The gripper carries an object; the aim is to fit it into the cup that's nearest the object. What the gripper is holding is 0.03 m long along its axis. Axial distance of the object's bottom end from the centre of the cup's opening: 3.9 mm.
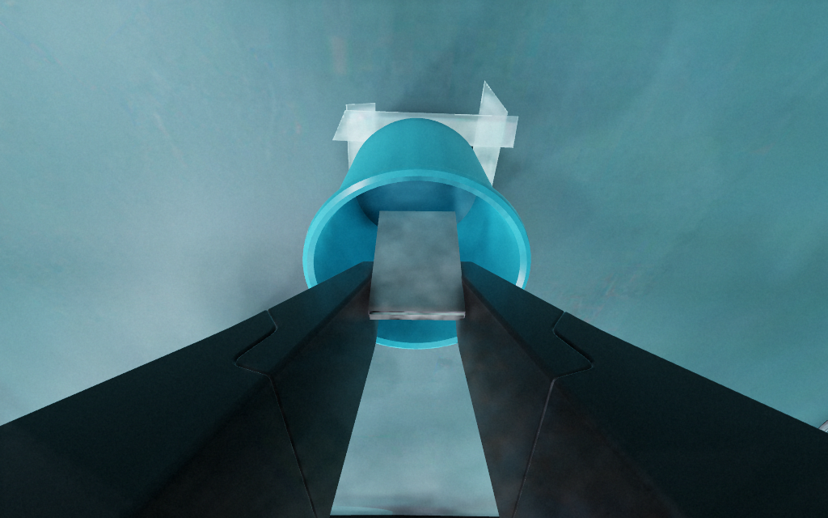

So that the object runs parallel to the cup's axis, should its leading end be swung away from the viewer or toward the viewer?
away
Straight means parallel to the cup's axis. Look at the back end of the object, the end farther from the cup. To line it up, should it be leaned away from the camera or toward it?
Toward it
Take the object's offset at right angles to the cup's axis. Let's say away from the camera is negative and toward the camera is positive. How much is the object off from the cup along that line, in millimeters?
+13 mm
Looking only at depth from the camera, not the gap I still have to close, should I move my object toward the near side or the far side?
Toward the far side.
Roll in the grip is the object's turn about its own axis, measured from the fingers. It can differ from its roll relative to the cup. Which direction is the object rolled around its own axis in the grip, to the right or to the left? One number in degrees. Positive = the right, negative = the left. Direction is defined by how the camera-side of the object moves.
1
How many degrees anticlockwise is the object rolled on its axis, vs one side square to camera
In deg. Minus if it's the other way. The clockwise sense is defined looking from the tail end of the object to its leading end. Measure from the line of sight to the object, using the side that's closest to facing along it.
0
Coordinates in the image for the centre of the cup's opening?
[416, 277]
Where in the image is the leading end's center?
[417, 249]
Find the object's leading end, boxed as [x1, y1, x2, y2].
[379, 210, 455, 281]
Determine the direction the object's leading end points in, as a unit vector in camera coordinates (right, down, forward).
[0.01, -0.73, 0.68]
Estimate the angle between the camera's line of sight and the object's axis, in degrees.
45
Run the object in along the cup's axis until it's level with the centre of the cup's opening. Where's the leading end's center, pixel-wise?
[417, 241]
